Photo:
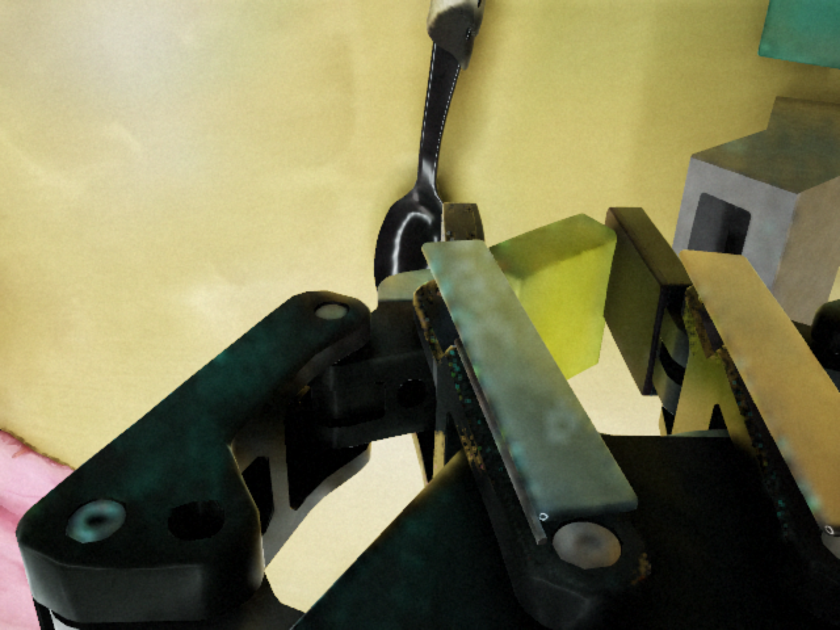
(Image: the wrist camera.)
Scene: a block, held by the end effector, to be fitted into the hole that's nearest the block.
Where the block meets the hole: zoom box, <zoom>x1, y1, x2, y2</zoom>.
<zoom>420, 0, 840, 420</zoom>
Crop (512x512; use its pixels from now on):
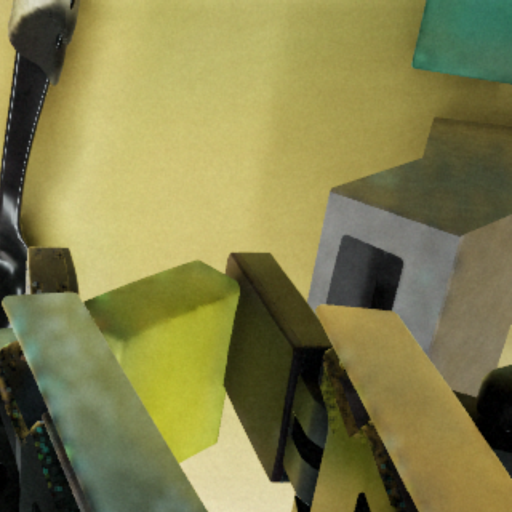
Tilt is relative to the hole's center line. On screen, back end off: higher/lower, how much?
Lower, 2°
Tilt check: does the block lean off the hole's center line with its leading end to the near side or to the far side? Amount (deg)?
near side, 1°
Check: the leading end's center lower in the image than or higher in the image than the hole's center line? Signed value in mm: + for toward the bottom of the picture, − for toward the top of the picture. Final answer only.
-6.5
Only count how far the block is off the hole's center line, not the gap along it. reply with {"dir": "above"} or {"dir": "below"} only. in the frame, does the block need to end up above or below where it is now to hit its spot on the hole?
{"dir": "below"}
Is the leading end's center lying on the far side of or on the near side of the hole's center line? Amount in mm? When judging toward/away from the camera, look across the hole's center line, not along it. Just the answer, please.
near side, 4.8 mm
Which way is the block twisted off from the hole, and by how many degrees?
Clockwise, 2°
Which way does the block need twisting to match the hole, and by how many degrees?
Counterclockwise, 2°
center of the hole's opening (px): [353, 325]
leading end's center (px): [209, 351]
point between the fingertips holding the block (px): [141, 305]
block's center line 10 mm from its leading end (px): [168, 371]
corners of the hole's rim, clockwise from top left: [341, 232], [405, 257], [365, 415], [308, 385]
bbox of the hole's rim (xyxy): [308, 232, 405, 415]
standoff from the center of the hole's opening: 43.3 mm
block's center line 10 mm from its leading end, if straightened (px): [169, 369]
